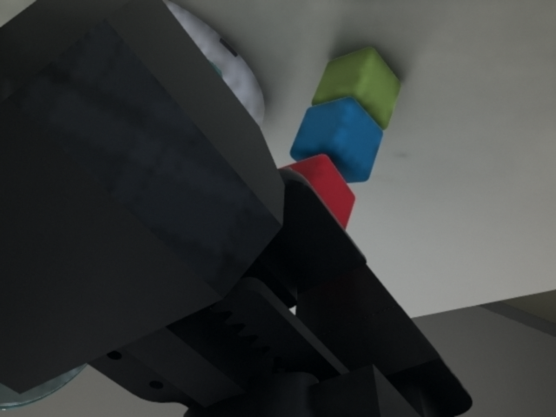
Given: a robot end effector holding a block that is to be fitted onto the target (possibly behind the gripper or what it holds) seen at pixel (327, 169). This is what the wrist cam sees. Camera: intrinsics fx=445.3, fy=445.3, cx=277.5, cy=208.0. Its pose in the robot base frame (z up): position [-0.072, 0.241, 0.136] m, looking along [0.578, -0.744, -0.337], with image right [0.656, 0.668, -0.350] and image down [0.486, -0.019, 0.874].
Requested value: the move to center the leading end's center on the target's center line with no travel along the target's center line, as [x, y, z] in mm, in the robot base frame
[5.5, -2.1, 0.0]
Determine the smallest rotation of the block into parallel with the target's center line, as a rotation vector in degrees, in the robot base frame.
[13, 14, 0]
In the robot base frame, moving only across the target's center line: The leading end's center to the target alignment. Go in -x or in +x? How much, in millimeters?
+x, 5.5 mm
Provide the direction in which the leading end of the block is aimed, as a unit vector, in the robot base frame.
[0.23, -0.22, -0.95]
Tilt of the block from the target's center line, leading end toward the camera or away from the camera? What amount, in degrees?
Away, 19 degrees
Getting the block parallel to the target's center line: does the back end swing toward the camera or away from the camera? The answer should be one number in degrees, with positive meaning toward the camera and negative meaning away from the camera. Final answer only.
-19
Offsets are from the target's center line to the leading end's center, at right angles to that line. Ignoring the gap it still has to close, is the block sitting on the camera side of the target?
Yes
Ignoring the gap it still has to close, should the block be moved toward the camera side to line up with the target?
No
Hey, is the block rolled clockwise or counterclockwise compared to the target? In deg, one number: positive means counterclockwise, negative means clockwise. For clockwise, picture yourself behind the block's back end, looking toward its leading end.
-1
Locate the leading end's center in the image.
x=315, y=182
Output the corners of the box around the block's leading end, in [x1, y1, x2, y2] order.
[273, 150, 358, 209]
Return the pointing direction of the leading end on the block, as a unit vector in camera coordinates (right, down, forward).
[0.34, -0.71, 0.62]
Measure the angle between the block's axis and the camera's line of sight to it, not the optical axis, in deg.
47 degrees
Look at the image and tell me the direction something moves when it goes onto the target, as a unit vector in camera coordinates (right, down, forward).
[0.35, -0.87, 0.34]
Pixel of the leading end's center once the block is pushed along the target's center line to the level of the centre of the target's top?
x=322, y=162
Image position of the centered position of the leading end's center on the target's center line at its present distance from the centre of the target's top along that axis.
x=319, y=189
